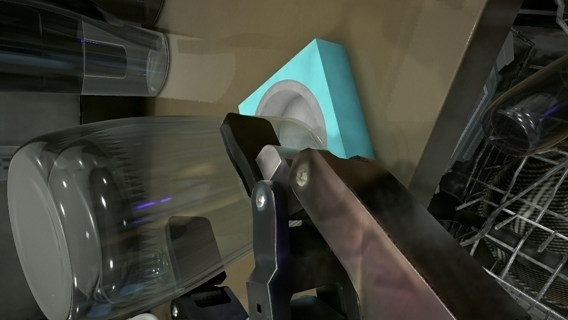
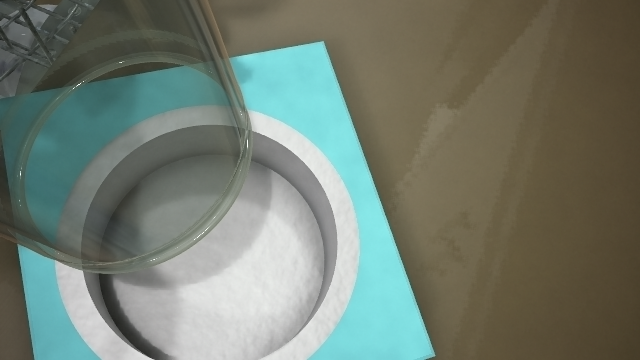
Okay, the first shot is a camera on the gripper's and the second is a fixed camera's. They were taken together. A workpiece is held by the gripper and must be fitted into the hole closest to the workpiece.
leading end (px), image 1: [286, 168]
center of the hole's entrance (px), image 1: [283, 140]
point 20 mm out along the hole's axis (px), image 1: [259, 141]
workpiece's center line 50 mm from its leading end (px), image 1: [227, 185]
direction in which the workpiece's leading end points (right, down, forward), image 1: [0.58, -0.14, 0.80]
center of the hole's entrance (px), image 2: [214, 238]
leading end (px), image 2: [134, 156]
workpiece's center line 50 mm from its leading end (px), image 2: [21, 32]
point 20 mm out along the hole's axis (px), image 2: [212, 217]
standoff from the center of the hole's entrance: 15.5 mm
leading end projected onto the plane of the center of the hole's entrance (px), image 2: [142, 176]
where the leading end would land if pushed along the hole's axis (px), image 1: [304, 166]
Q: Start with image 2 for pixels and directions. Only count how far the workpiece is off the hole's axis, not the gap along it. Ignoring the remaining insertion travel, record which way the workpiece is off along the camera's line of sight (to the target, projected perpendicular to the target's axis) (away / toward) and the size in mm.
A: Away, 22.9 mm
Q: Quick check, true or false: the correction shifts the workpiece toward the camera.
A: True
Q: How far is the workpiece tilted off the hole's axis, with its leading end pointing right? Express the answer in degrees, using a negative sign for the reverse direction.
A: 14
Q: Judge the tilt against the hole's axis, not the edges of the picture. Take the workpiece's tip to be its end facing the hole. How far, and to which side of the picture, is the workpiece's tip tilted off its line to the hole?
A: 14° to the right
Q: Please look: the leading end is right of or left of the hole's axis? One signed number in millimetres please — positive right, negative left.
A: -15.5
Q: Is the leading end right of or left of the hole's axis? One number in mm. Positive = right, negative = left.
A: -15.5
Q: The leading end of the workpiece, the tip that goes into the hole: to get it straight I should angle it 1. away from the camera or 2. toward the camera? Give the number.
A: 1
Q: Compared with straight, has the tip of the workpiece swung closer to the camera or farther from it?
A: closer
